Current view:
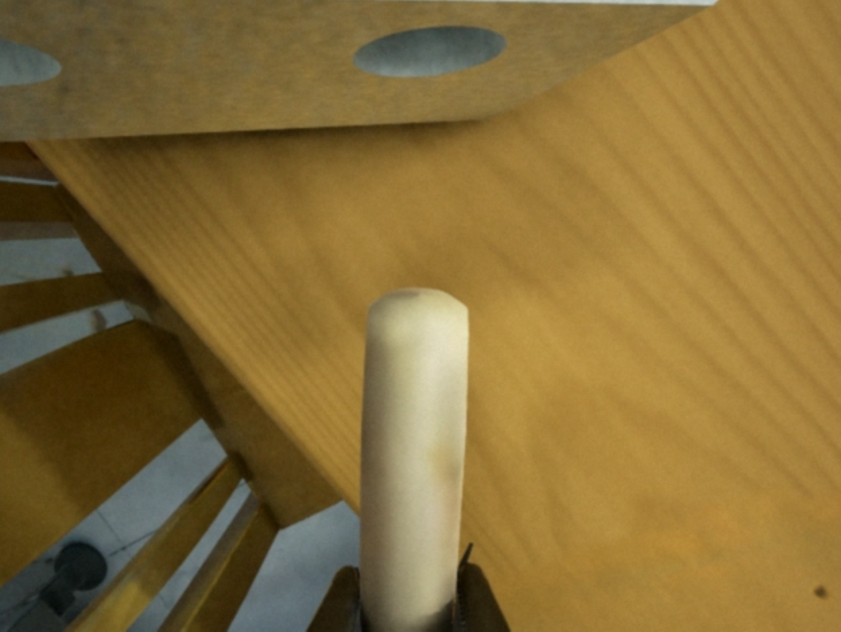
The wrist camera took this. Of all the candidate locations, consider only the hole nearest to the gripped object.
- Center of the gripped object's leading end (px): [418, 295]
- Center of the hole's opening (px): [429, 55]
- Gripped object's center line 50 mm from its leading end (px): [407, 580]
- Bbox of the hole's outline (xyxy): [352, 25, 506, 76]
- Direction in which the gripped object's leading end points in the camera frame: [0.04, -0.94, -0.33]
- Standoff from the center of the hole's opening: 29.6 mm
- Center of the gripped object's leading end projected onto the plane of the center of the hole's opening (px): [395, 58]
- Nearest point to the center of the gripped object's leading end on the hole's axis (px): [449, 292]
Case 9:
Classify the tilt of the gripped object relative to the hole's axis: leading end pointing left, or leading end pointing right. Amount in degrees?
Right, 8 deg
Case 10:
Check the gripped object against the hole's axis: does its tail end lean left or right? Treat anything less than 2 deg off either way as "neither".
Left
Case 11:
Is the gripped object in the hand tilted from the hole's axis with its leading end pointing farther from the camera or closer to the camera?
Closer
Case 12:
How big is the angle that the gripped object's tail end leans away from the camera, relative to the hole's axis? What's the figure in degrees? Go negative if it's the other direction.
9
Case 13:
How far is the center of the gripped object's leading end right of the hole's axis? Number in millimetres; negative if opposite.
-4.2
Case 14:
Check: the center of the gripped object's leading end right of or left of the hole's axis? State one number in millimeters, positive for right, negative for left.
-4.2
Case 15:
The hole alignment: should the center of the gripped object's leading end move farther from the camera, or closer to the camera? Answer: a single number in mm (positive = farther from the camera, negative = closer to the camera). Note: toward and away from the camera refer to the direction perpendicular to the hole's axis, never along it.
0.0
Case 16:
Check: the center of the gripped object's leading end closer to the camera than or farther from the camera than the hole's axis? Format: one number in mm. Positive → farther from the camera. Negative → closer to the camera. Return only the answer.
0.0
